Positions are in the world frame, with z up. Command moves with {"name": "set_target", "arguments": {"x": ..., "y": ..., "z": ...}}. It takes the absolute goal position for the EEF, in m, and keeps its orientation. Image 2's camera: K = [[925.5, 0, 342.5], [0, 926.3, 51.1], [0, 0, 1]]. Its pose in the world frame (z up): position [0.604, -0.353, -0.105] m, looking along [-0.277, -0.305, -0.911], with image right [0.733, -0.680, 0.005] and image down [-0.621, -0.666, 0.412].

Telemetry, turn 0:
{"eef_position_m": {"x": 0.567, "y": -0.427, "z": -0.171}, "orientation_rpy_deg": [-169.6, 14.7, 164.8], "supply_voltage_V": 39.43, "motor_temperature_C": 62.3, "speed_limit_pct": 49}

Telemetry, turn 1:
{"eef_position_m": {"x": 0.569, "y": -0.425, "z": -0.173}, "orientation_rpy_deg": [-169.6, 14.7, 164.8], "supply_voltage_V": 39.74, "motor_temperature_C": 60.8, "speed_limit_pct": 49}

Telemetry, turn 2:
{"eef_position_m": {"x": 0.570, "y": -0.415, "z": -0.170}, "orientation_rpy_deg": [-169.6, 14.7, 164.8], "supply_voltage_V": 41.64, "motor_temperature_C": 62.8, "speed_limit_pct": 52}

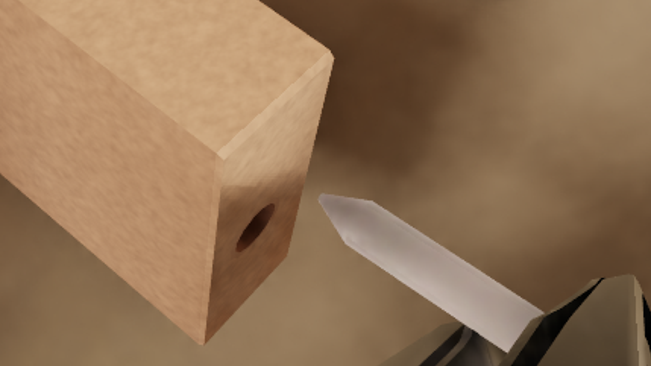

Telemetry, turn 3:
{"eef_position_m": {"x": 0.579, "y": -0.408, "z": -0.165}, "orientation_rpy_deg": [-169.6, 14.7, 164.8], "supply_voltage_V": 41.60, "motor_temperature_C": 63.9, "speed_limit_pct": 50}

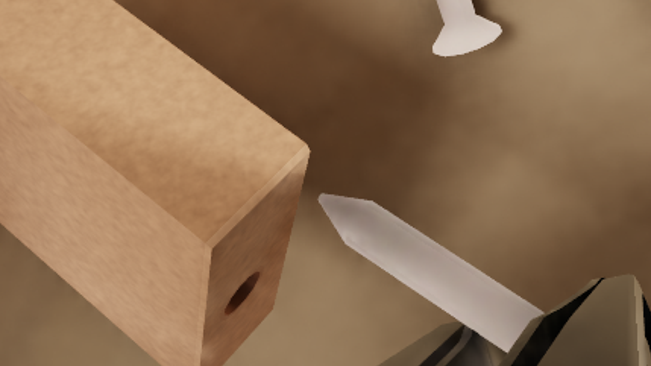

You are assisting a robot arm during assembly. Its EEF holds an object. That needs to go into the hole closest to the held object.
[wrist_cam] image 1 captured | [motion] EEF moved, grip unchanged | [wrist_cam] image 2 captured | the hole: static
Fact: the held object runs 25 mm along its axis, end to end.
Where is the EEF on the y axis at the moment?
-0.408 m
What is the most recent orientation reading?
[-169.6, 14.7, 164.8]
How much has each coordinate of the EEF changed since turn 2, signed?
{"x": 0.009, "y": 0.007, "z": 0.005}
